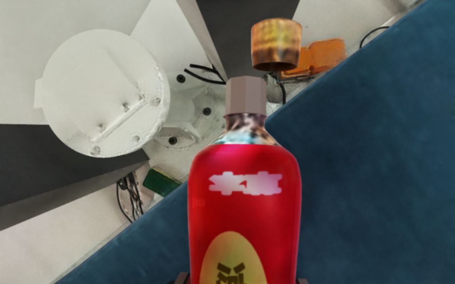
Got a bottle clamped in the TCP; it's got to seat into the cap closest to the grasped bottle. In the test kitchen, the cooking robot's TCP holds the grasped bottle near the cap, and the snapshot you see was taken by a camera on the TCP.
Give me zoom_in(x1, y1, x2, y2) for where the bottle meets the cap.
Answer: zoom_in(110, 30, 330, 250)
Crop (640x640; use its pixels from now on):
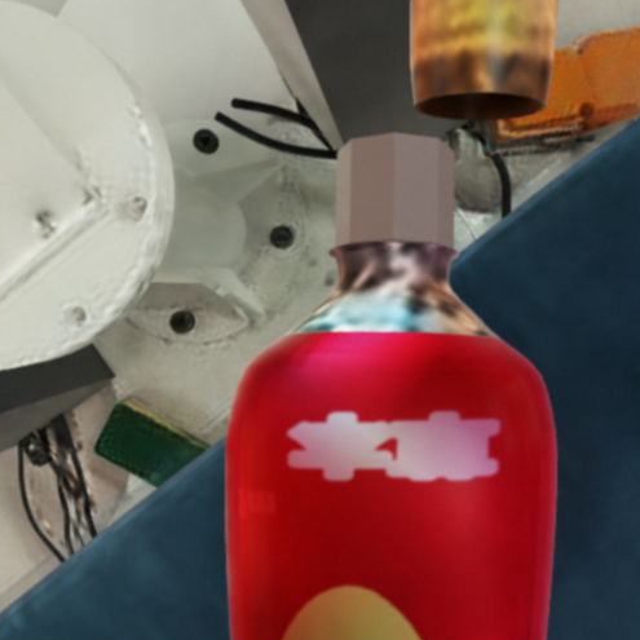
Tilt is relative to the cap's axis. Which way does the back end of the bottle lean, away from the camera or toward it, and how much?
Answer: Toward the camera, 8 degrees.
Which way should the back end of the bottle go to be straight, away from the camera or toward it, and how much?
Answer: Away from the camera, 8 degrees.
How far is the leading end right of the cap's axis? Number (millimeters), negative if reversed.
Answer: -17.5
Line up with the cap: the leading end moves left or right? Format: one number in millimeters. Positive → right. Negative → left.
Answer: 17.5
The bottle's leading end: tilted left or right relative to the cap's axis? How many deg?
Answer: Left, 1°
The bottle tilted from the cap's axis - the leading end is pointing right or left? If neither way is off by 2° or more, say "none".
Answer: none
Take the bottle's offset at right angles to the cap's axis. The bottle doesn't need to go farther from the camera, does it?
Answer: Yes, it does.
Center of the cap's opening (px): (479, 107)
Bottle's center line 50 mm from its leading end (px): (391, 386)
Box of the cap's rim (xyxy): [418, 92, 542, 119]
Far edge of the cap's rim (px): (476, 119)
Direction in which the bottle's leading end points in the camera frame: [0.02, -0.99, 0.10]
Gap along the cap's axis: 10.0 mm
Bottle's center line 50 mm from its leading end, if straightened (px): (387, 384)
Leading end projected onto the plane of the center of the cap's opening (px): (397, 104)
